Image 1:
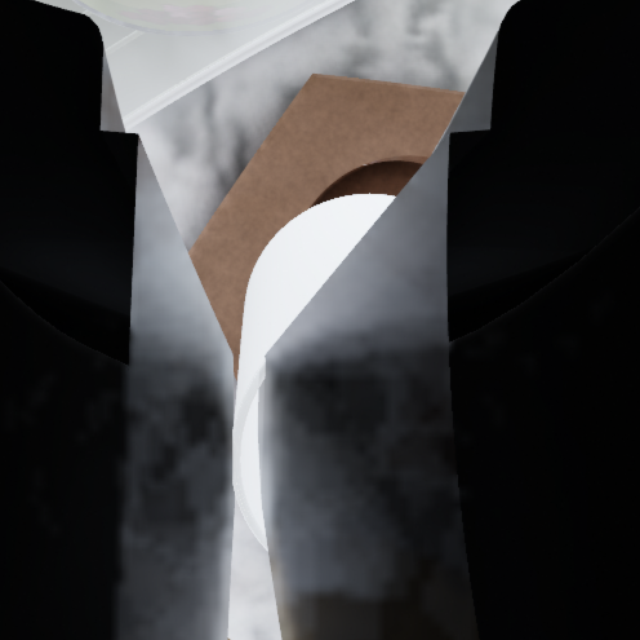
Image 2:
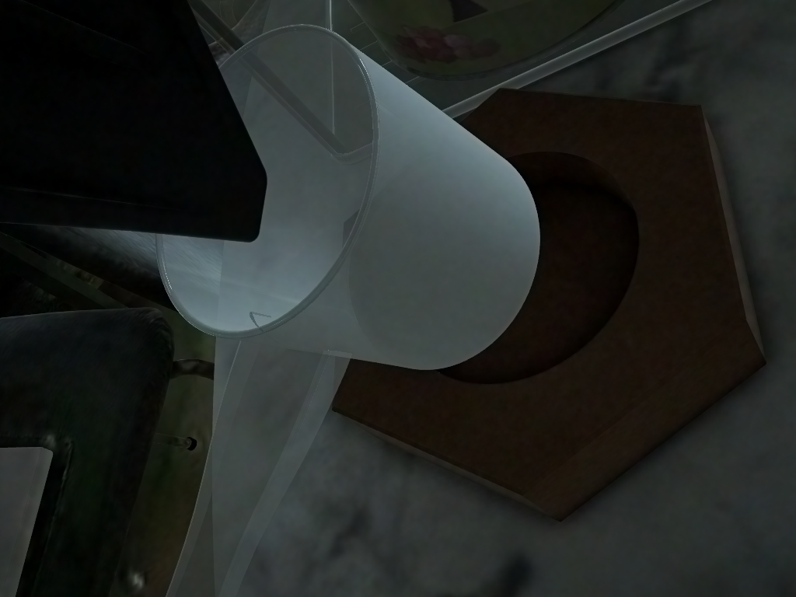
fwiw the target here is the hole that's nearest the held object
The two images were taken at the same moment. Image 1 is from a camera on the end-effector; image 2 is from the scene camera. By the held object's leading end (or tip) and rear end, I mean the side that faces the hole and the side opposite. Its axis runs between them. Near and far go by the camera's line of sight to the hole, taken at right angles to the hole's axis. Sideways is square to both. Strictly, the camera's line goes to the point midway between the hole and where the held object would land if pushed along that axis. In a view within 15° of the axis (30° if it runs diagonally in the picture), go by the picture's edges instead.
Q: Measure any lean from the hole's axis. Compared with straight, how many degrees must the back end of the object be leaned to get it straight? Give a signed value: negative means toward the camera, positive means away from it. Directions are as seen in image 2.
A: +8°
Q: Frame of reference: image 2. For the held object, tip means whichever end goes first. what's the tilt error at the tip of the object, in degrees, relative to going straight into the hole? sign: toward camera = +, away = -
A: -8°
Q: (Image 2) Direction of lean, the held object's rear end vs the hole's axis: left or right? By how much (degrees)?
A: Left, 13°
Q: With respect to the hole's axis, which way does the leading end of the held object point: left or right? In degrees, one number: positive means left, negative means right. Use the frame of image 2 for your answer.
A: -13
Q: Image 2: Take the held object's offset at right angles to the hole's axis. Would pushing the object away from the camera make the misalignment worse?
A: Yes
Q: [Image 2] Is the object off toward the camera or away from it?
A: away
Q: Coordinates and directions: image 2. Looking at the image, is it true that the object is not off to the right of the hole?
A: Yes
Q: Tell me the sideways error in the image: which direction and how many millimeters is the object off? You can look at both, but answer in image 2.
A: Left, 8.9 mm
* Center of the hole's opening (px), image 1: (411, 282)
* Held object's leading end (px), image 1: (363, 308)
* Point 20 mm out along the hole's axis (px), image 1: (440, 293)
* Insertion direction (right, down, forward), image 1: [-0.14, -0.12, 0.98]
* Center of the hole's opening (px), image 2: (508, 261)
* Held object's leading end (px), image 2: (439, 257)
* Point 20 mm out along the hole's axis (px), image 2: (460, 205)
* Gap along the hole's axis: 6.2 mm
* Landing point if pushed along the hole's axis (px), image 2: (454, 272)
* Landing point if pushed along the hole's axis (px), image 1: (357, 304)
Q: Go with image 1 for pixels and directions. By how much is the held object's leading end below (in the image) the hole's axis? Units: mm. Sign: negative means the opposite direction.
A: +4.0
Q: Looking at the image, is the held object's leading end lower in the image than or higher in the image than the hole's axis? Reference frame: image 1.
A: Lower
